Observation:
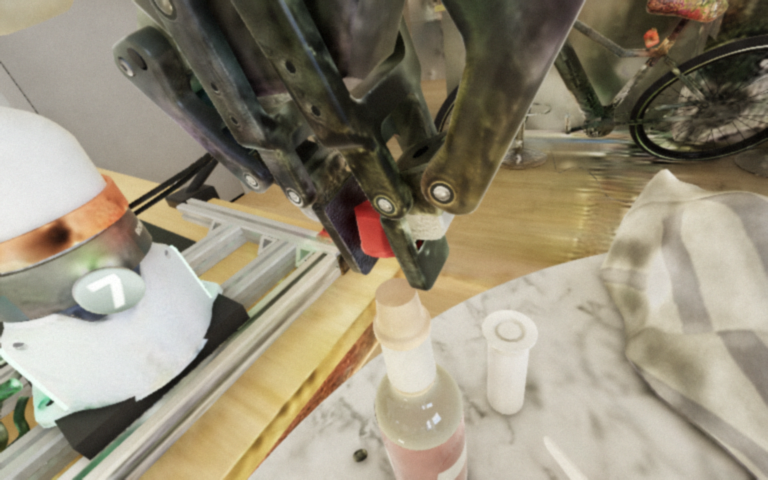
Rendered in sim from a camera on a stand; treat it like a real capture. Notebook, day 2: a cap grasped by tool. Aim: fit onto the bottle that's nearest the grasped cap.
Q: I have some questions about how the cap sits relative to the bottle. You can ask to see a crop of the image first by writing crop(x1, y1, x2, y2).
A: crop(340, 210, 480, 350)
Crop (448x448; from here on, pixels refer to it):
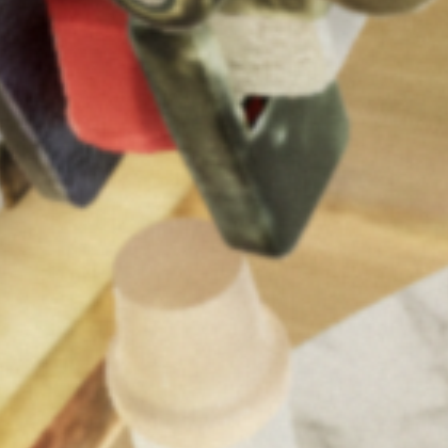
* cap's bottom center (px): [167, 103]
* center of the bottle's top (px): [177, 261]
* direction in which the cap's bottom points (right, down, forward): [0.15, 0.89, 0.43]
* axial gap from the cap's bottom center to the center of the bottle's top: 26.3 mm
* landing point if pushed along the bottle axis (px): [198, 264]
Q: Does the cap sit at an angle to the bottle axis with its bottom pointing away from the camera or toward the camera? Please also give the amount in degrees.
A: toward, 9°
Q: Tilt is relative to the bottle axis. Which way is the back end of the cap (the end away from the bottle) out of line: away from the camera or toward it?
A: Away from the camera
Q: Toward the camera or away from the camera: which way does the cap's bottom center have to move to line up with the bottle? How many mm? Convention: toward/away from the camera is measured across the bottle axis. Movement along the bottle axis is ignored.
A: away, 1.4 mm
